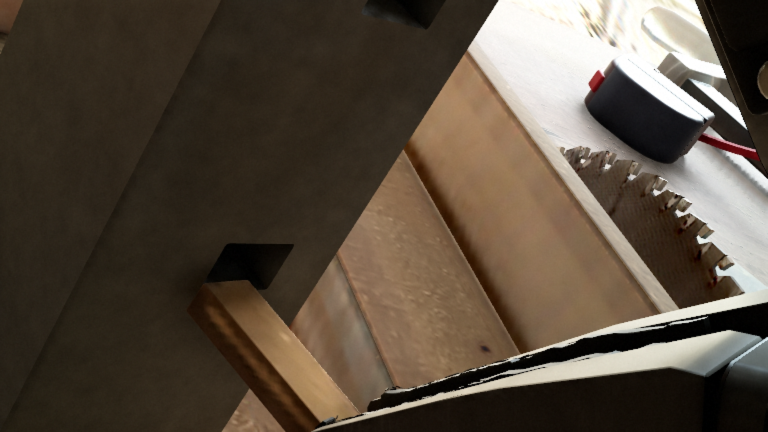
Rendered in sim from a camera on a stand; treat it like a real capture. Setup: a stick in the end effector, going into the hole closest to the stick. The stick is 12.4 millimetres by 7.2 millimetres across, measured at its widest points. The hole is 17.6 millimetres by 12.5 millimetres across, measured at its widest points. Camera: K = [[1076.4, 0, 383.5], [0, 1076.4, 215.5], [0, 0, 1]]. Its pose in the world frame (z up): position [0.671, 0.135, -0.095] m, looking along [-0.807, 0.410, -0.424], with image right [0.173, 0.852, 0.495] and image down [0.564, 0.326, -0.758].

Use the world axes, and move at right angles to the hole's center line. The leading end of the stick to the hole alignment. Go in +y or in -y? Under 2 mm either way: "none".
+y
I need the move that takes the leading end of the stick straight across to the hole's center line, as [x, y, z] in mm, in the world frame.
[-3.5, 6.6, 4.0]
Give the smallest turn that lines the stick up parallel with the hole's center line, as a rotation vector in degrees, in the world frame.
[1, -1, -10]
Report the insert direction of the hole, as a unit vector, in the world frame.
[-0.89, -0.47, 0.00]
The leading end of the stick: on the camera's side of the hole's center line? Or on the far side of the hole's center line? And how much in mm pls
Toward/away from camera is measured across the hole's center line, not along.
Camera's side, 3.1 mm
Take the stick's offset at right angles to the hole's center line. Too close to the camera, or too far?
Too close.
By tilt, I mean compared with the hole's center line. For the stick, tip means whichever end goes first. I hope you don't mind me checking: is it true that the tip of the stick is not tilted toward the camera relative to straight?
No
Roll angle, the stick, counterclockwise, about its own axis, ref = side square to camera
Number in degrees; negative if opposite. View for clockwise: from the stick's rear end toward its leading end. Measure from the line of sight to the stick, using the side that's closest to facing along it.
35
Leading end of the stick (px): [215, 292]
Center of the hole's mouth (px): [247, 267]
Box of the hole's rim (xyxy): [198, 243, 295, 291]
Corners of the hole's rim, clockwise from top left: [226, 243], [295, 244], [267, 289], [198, 291]
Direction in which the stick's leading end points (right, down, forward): [-0.64, -0.67, 0.38]
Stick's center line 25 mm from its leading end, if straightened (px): [280, 389]
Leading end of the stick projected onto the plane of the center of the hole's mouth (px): [209, 283]
